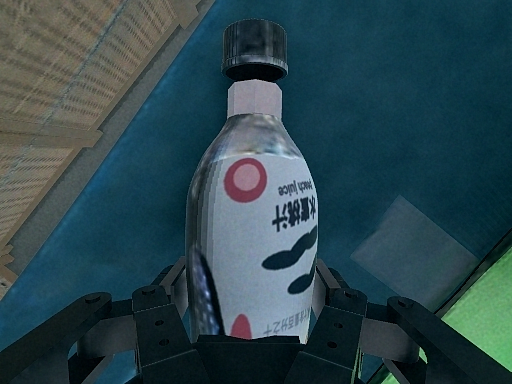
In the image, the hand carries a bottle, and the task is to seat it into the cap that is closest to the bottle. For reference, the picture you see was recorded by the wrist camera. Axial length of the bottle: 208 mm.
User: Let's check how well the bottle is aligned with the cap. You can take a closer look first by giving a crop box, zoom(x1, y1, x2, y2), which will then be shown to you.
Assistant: zoom(80, 0, 390, 310)
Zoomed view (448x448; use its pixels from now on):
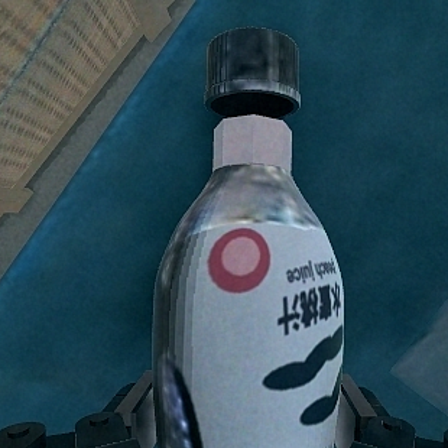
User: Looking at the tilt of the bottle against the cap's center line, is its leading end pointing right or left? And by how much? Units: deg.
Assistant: right, 1°
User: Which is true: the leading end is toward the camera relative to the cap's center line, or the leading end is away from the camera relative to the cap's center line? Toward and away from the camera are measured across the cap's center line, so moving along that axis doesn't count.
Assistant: away
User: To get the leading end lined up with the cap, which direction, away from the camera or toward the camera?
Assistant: toward
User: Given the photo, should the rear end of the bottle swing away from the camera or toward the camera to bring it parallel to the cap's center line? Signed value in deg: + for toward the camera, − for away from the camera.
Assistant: -5
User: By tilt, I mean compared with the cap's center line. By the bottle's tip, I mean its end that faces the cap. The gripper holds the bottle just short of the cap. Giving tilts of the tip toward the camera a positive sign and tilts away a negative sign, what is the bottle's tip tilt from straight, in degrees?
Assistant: -5°
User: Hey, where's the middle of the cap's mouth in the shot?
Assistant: (252, 107)
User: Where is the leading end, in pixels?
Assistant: (253, 130)
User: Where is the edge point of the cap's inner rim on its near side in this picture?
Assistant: (252, 91)
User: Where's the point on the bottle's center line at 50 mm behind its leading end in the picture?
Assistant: (250, 269)
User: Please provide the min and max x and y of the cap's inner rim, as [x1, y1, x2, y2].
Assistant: [210, 92, 294, 120]
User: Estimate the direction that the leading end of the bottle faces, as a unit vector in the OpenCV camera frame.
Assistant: [0.02, -1.00, -0.03]
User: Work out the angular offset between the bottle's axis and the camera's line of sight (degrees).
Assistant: 70°
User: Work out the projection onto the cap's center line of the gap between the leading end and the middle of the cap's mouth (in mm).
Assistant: 7 mm
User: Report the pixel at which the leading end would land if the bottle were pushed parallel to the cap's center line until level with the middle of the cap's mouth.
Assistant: (253, 110)
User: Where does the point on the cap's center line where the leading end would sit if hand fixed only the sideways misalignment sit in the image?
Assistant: (252, 128)
